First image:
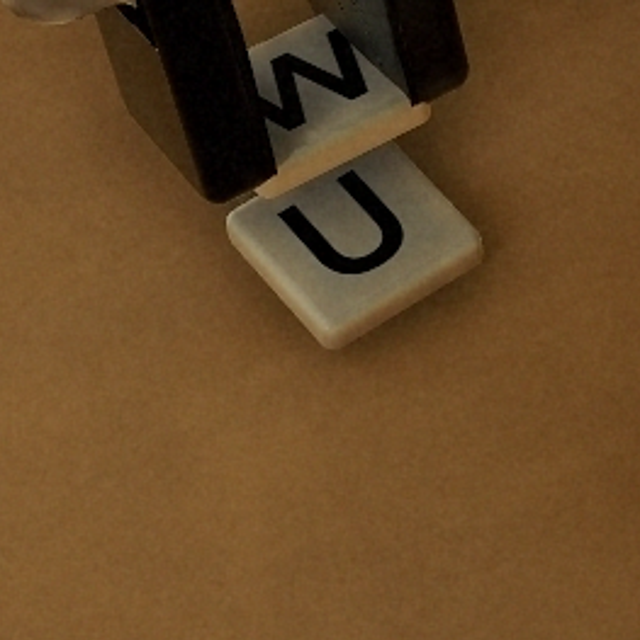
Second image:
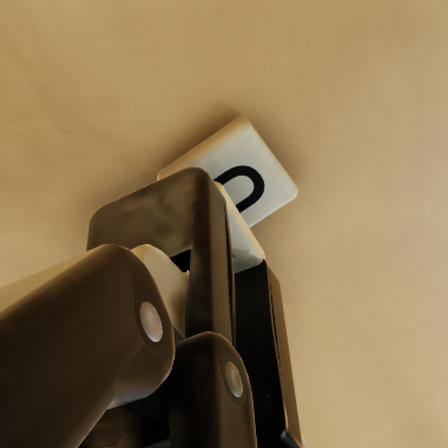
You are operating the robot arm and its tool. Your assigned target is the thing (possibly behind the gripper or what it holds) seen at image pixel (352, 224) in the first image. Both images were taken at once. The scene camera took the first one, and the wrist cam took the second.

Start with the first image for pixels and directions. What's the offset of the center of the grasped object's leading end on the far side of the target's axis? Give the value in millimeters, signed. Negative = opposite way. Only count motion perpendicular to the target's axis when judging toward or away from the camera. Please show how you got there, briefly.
The first image: leading end at (309, 117), target at (352, 224)
The second image: leading end at (193, 234), target at (230, 190)
Let g be the gap along the axis, d the offset away from the first image's camera, and s the offset to the right in the first image
s ≈ -2.5 mm
In the first image it looks 10.9 mm out along the axis: 0.62 g + 0.79 d = 10.9
In the second image it looks -8.6 mm across the axis (right is positive): -0.97 d + 0.24 s = -8.6
Solving: g = 7.1 mm, d = 8.2 mm
Answer: 8.2
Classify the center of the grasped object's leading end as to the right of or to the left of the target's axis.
left
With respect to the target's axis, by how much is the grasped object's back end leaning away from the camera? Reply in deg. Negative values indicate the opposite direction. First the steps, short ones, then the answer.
If it were straight, the grasped object would be seen about 40° from end-on
It's seen about 53° from end-on
Its back end leans 53 - 40 = 13° further from the camera, so its leading end points nearer to the camera
Answer: 13
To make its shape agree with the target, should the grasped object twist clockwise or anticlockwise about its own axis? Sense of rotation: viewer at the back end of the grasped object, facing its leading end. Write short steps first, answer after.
Across its leading end, its midline runs from (224, 159) to (394, 75)
Matched to the target, that would run from (228, 163) to (389, 71)
So it's rolled about 6° clockwise
Answer: anticlockwise
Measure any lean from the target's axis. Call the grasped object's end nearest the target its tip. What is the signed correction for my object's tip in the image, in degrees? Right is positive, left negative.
-6°
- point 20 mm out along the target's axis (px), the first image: (332, 93)
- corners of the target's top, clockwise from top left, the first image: (218, 212), (377, 118), (488, 237), (326, 334)
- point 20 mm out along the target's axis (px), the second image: (258, 258)
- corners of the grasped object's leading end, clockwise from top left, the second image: (117, 215), (218, 176), (267, 254), (170, 286)
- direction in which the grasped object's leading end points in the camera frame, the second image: [0.06, -0.67, 0.74]
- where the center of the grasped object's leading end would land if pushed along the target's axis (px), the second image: (185, 211)
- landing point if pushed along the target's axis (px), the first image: (316, 163)
